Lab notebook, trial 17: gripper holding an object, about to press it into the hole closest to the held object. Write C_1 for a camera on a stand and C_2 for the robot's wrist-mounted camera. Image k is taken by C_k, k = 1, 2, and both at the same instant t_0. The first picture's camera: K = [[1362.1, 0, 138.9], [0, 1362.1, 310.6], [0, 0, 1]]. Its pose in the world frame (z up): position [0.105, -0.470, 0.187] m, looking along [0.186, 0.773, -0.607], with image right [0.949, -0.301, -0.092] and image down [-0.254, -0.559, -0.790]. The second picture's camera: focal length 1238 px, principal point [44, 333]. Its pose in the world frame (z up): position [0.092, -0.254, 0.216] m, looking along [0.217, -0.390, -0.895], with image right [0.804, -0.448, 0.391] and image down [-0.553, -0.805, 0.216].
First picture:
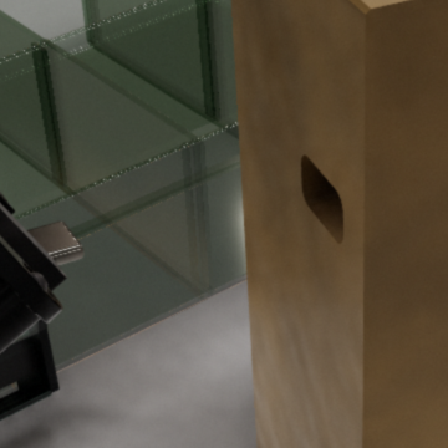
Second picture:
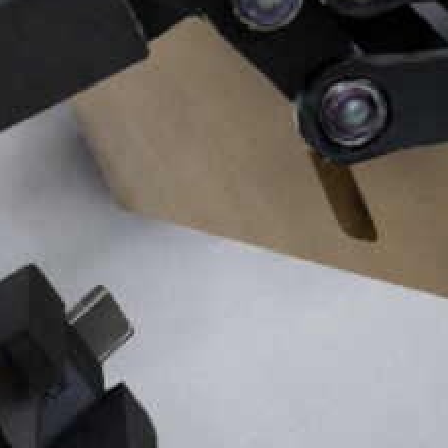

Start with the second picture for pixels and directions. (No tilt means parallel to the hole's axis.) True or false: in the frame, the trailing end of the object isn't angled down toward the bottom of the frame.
False
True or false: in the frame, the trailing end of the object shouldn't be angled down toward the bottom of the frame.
True
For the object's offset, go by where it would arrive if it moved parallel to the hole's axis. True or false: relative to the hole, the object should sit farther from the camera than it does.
True
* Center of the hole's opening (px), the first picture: [321, 198]
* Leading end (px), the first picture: [73, 238]
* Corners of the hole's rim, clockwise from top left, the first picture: [300, 148], [343, 198], [343, 250], [302, 198]
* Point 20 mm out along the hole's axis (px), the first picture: [187, 233]
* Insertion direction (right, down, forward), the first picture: [0.95, -0.25, 0.19]
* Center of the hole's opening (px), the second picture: [343, 194]
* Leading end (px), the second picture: [117, 308]
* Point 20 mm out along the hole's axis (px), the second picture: [226, 276]
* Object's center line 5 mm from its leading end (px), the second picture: [88, 334]
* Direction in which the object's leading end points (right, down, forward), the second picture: [0.72, -0.66, 0.21]
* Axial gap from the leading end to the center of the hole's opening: 35.1 mm
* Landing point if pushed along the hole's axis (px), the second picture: [330, 160]
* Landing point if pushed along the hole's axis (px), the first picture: [307, 179]
